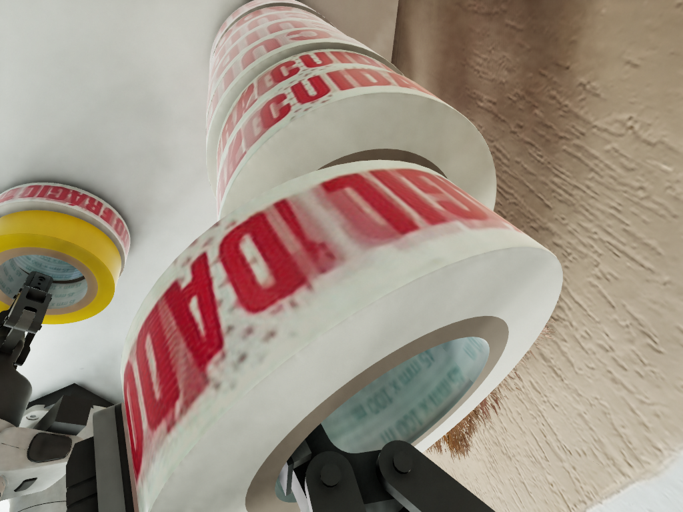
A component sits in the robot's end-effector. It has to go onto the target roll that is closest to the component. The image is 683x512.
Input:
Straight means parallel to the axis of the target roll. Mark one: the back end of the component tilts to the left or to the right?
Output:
right
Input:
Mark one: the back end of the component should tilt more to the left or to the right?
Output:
left
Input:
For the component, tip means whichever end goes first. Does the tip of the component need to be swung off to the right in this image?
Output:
Yes.
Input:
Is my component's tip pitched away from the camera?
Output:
No.
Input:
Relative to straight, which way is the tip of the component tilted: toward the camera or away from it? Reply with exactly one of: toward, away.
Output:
toward
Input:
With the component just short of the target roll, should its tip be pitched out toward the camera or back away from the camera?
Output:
Back away from the camera
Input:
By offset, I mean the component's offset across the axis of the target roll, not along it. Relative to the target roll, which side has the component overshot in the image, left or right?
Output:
Left
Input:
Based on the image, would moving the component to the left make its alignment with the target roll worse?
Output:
Yes
